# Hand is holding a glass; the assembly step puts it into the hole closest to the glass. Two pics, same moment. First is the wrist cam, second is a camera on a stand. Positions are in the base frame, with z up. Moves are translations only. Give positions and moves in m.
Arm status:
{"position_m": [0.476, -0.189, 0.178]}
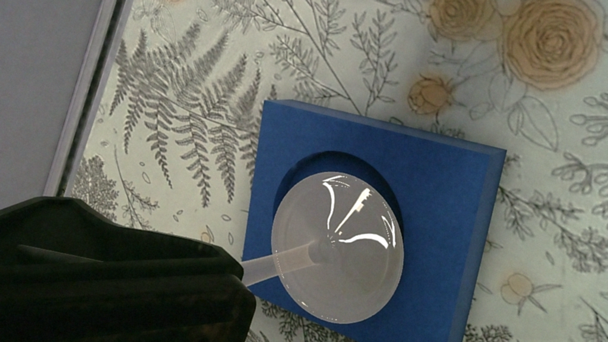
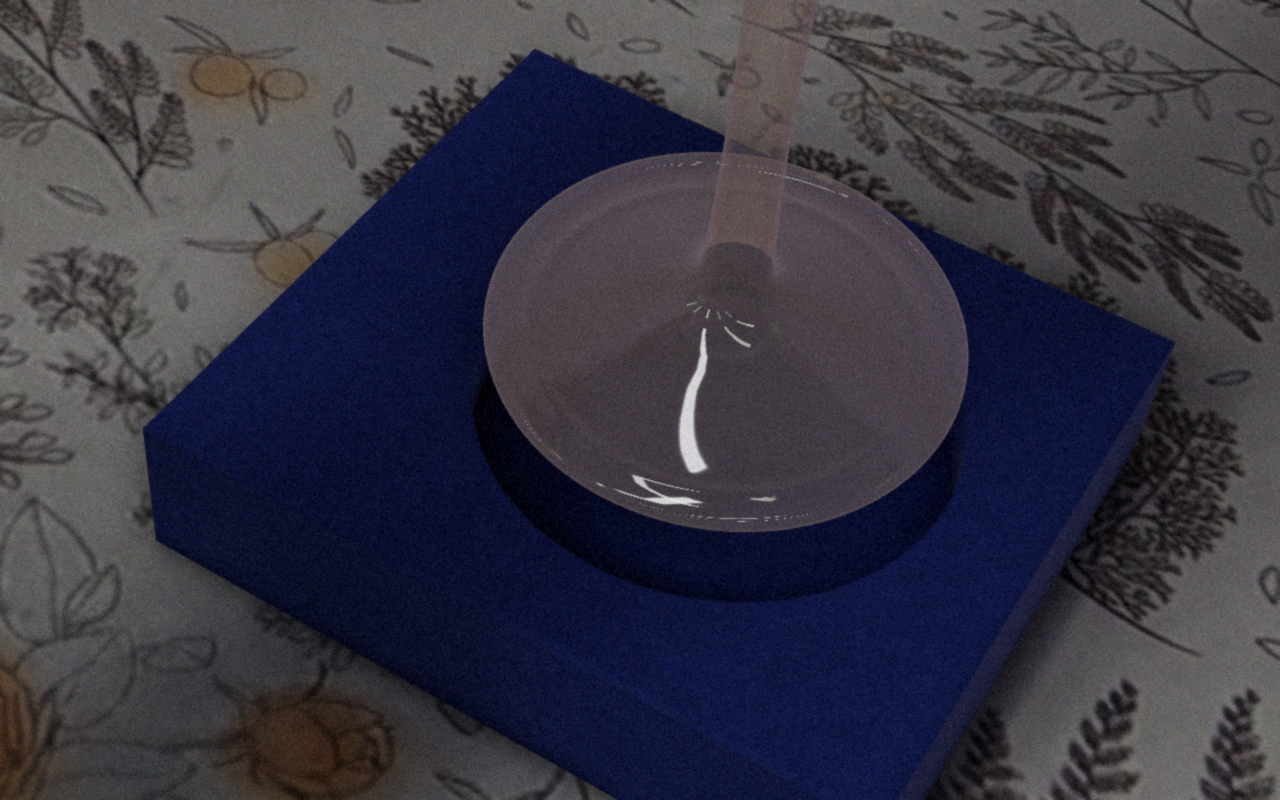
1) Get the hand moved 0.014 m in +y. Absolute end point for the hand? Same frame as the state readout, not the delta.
[0.476, -0.175, 0.178]
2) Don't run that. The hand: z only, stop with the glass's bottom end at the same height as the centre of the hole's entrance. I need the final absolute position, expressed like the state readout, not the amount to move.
[0.476, -0.189, 0.175]
